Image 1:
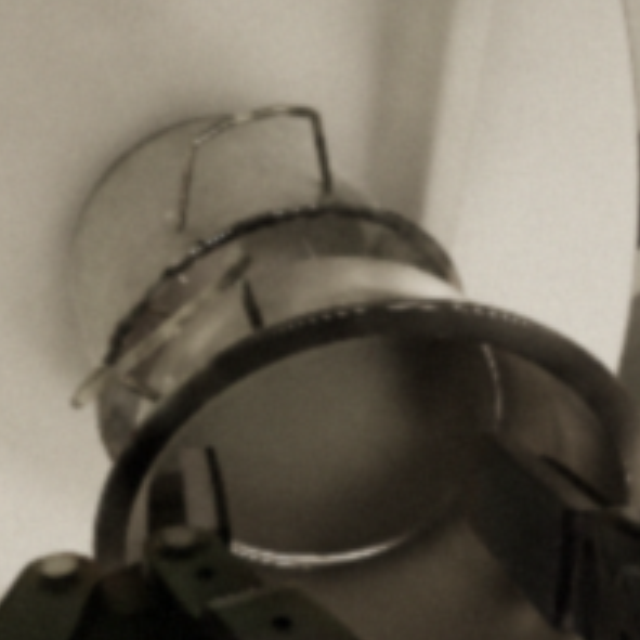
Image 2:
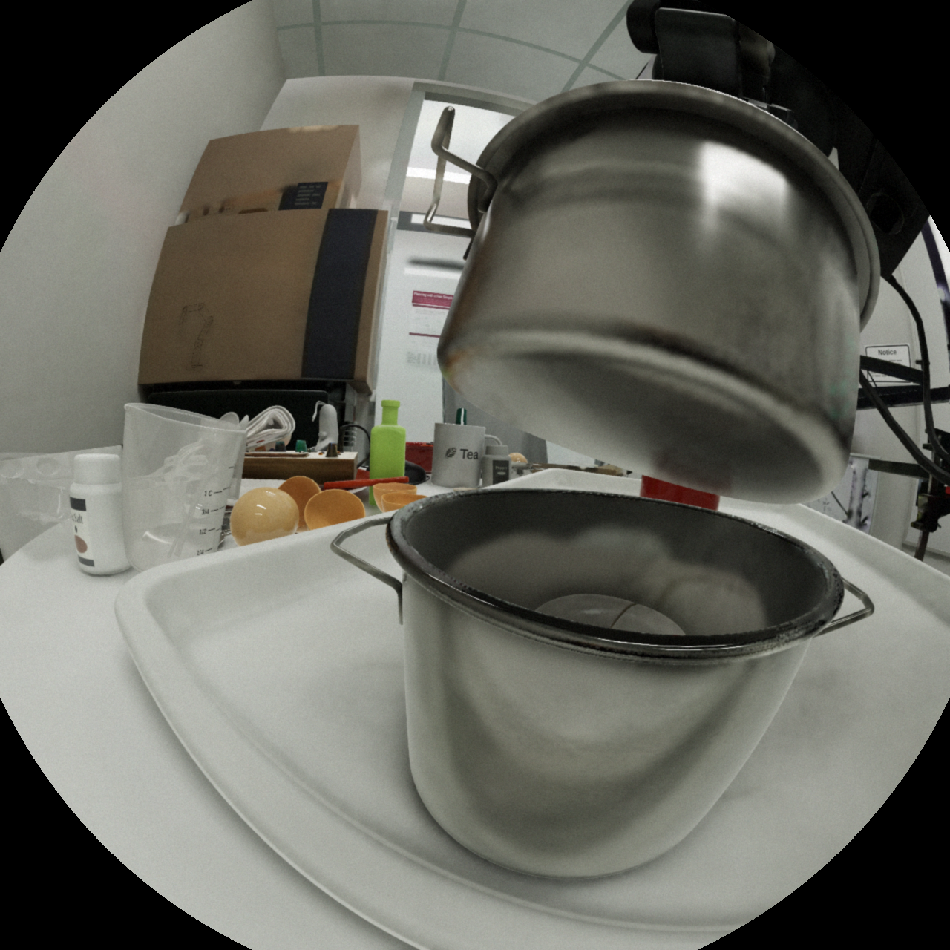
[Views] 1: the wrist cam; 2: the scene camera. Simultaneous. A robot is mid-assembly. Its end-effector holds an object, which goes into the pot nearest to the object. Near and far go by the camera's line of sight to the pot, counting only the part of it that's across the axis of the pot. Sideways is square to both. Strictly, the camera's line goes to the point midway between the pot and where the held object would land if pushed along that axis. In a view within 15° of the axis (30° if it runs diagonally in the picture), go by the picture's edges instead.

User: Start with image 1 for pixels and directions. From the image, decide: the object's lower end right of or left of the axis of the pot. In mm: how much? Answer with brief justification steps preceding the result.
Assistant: Leading end at (321, 425), pot at (287, 383)
Gap along the axis ≈ 17.0 mm
Pushed straight in, it lands at (293, 381)
Its miss has a component of 6.3 px right
Scale that way ≈ 4.07 px/mm
Offset = 6.3 / 4.07 = 1.5 mm
Answer: Right, 1.5 mm
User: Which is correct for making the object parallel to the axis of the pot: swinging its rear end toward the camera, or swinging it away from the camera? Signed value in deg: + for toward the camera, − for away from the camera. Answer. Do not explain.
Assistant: -15
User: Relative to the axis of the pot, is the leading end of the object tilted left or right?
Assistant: Right
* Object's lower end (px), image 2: (631, 446)
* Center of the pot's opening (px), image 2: (621, 526)
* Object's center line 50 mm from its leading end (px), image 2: (671, 257)
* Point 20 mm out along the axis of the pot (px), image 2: (632, 432)
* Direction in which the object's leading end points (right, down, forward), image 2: [-0.32, 0.95, 0.02]
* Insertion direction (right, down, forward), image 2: [-0.07, 0.99, 0.12]
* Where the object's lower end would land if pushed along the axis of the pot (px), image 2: (622, 527)
